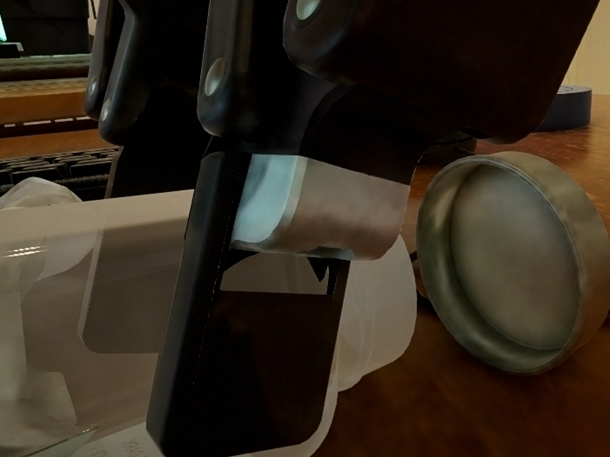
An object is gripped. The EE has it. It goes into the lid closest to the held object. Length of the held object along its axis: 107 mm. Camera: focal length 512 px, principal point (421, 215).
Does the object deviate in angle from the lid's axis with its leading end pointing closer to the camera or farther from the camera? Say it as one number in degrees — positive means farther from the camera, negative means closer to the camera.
2
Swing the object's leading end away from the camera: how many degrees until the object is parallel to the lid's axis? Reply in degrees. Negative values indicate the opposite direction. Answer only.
-2
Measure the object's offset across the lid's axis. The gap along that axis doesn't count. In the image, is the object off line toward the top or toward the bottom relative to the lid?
Toward the top
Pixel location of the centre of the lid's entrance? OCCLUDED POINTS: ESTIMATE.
(487, 267)
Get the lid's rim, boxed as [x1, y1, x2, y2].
[419, 165, 577, 368]
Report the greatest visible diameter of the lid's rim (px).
213
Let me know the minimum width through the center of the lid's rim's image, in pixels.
145
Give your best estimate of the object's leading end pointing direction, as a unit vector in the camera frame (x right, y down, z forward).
[0.76, -0.16, 0.63]
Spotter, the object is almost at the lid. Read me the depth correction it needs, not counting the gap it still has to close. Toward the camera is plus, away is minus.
+17.9 mm
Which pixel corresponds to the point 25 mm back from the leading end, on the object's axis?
(245, 310)
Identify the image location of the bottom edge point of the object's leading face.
(389, 363)
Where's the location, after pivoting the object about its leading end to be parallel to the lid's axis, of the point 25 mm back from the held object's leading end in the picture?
(245, 319)
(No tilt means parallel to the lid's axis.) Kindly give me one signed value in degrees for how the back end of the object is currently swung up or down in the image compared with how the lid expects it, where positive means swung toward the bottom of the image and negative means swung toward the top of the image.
-3°
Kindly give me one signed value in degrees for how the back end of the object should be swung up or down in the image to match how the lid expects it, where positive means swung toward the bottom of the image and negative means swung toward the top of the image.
+3°
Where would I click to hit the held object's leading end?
(362, 277)
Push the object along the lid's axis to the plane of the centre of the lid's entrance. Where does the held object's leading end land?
(426, 255)
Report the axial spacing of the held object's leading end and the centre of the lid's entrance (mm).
17.4
